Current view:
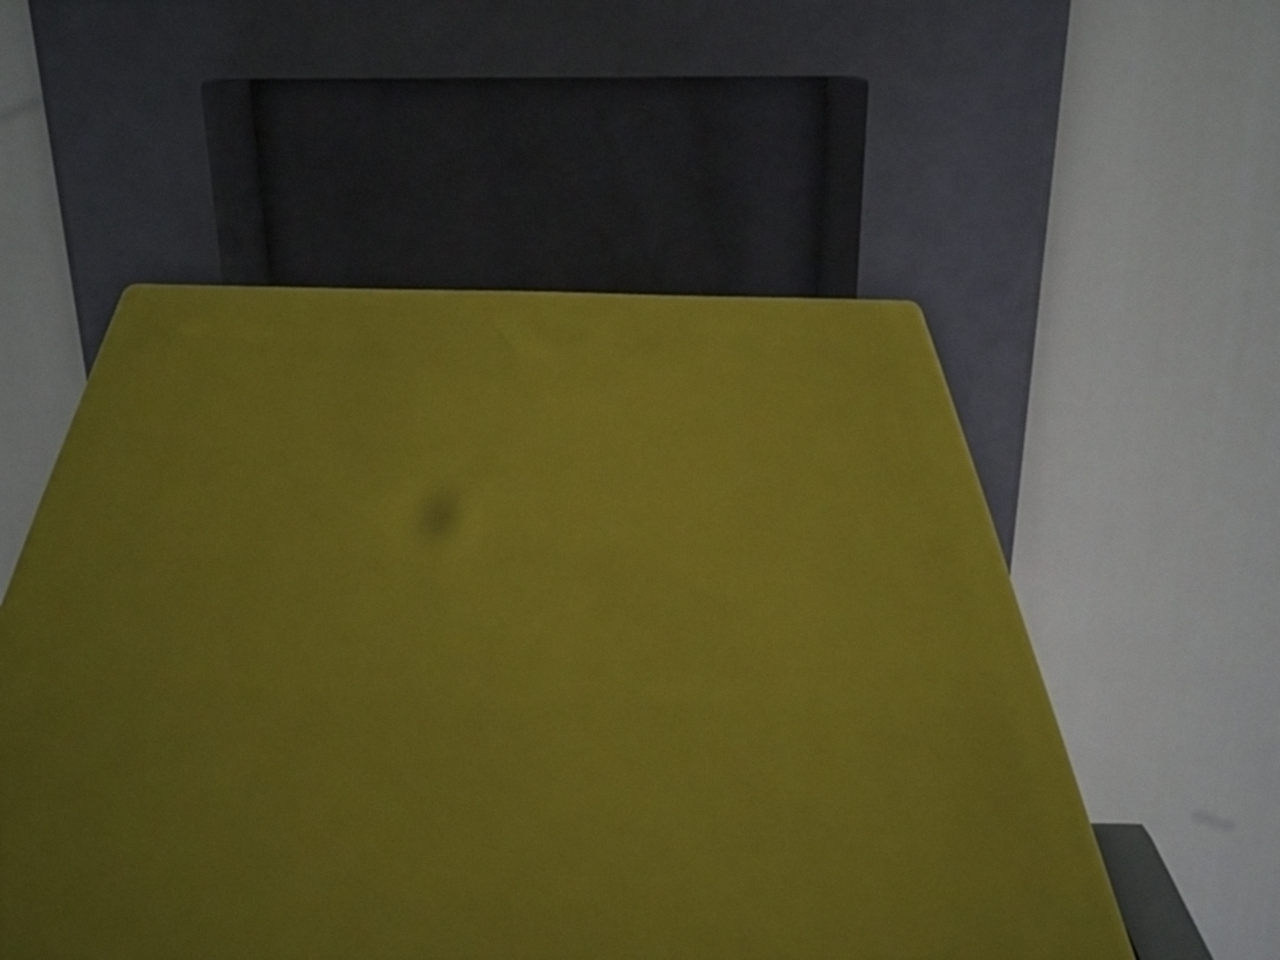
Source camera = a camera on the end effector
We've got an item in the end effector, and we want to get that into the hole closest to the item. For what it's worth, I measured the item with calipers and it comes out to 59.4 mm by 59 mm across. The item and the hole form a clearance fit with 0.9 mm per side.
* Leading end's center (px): (530, 552)
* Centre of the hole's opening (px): (548, 400)
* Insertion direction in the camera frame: [-0.06, -0.34, 0.94]
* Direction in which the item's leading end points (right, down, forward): [-0.05, -0.71, 0.70]
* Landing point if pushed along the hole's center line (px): (533, 492)
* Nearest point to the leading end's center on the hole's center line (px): (546, 449)
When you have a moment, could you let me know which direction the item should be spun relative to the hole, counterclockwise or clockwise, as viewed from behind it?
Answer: Counterclockwise
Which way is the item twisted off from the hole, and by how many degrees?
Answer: Clockwise, 2.3°
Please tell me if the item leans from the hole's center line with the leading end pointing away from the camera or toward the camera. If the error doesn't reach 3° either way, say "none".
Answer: Toward
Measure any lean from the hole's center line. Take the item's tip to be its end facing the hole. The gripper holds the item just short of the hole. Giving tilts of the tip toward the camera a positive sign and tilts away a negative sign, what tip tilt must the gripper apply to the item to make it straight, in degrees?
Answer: -25.2°
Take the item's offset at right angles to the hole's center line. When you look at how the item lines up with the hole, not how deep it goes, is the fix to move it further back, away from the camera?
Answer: No
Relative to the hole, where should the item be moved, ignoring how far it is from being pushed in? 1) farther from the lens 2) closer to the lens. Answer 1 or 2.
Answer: 2
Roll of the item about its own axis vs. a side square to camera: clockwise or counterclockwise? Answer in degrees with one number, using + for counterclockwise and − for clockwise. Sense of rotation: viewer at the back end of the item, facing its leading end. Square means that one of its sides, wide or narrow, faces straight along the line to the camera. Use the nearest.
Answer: 0.5
